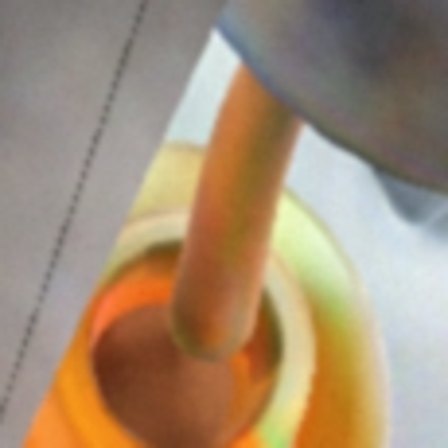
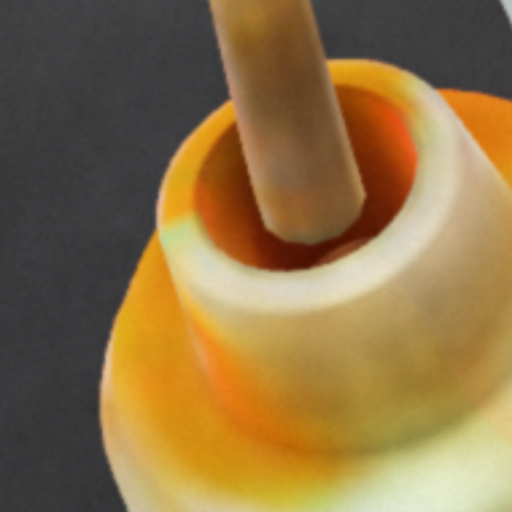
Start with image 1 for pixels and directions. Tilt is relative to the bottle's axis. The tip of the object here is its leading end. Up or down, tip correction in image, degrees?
Up 4°
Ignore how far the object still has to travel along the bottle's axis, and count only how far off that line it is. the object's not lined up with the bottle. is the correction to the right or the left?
to the left
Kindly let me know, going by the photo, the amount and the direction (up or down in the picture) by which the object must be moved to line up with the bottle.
Down, 2.0 mm
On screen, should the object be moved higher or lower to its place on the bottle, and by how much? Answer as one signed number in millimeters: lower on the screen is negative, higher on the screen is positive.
-2.0 mm
